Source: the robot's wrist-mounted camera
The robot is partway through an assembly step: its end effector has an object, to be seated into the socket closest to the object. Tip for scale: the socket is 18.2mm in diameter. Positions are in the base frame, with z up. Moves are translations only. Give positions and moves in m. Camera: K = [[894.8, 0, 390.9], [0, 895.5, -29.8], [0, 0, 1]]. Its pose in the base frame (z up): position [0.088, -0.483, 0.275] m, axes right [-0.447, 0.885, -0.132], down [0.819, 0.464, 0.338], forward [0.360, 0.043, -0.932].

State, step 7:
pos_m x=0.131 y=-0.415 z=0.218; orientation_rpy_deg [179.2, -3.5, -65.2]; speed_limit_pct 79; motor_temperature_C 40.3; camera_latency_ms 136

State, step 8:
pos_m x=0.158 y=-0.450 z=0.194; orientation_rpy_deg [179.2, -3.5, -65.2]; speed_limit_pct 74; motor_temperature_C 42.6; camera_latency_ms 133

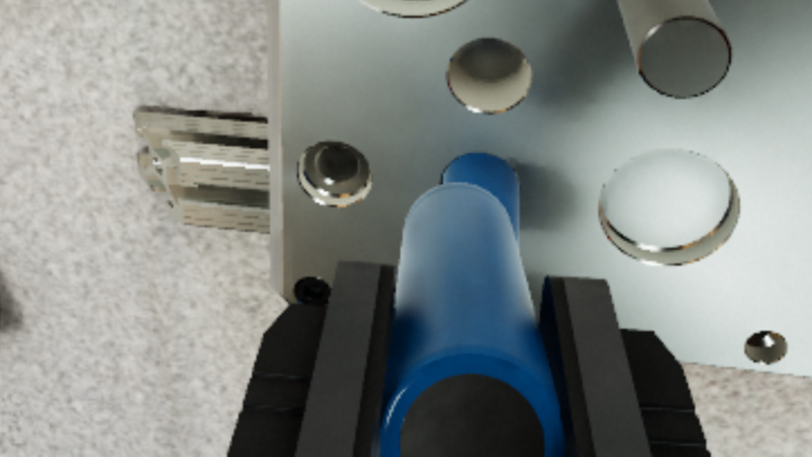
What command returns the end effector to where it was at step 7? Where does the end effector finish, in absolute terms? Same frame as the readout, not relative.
x=0.131 y=-0.415 z=0.218
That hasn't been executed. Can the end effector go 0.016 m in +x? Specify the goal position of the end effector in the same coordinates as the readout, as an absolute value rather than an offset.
x=0.174 y=-0.450 z=0.194
